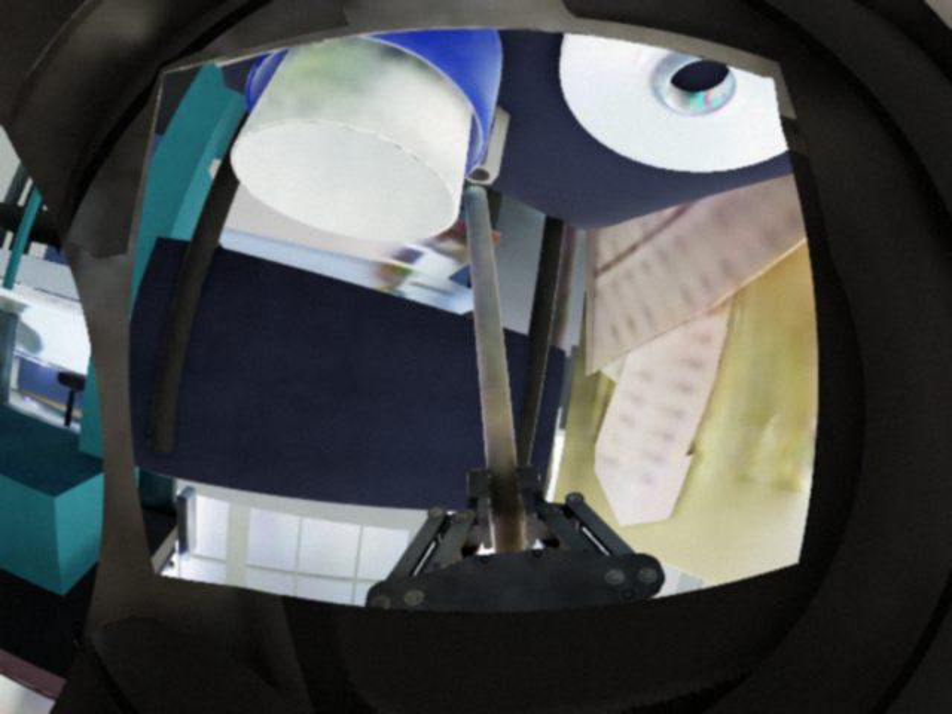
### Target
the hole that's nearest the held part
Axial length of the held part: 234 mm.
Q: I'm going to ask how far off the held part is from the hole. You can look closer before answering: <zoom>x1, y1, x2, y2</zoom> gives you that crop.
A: <zoom>430, 140, 580, 290</zoom>
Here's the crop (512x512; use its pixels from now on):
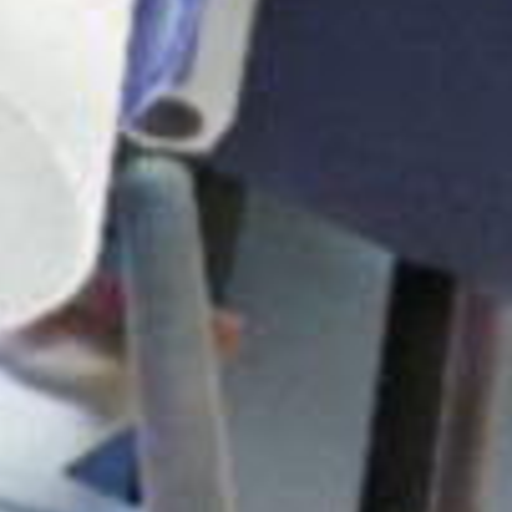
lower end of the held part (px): (153, 181)
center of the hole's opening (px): (164, 119)
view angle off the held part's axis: 46.8°
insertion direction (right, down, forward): [0.18, -0.98, 0.12]
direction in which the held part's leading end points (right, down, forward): [-0.08, -0.93, 0.35]
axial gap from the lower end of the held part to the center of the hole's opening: 13 mm
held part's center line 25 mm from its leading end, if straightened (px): (126, 309)
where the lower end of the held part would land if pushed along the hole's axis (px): (165, 121)
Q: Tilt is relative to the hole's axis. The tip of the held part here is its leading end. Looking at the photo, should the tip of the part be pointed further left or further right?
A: It should be pointed further right.
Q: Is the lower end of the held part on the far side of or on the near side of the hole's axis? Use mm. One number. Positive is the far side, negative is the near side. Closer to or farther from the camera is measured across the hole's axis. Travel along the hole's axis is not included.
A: +1
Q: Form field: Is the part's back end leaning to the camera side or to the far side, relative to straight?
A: The back end leans 15.4° to the camera side.
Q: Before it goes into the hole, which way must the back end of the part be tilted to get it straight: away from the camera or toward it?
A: The back end must be tilted 15.4° away from the camera.
